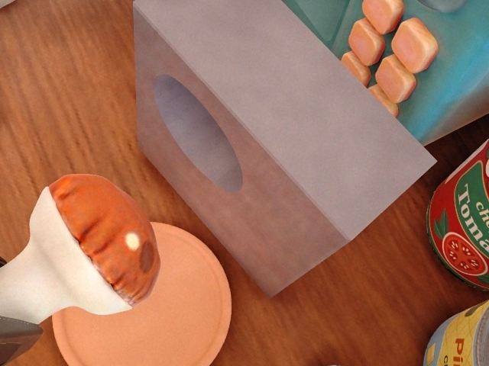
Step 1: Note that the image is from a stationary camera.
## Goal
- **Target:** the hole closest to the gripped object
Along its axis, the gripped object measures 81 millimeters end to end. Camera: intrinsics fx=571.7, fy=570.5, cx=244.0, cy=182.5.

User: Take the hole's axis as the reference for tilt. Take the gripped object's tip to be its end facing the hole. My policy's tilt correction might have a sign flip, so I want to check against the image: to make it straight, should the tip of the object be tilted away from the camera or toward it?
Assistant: The tip should be tilted away from the camera.
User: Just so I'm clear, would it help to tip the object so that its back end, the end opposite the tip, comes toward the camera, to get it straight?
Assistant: Yes
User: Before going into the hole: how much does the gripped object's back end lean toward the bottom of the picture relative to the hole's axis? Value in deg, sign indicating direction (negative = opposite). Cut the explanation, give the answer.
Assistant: -4
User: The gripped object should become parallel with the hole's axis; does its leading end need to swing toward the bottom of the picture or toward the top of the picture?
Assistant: up
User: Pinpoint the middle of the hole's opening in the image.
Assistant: [196, 135]
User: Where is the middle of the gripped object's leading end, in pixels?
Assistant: [143, 213]
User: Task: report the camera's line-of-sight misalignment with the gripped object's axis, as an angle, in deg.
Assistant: 83
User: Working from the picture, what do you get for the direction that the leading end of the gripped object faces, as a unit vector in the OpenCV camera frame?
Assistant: [0.79, -0.54, 0.29]
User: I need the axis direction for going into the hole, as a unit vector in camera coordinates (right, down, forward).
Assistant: [0.74, -0.59, 0.34]
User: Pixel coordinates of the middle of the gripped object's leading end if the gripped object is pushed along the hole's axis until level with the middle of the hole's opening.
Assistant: [213, 159]
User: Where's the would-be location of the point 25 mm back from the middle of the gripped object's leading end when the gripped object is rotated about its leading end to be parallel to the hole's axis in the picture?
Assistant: [83, 258]
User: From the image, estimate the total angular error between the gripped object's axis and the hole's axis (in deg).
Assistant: 5
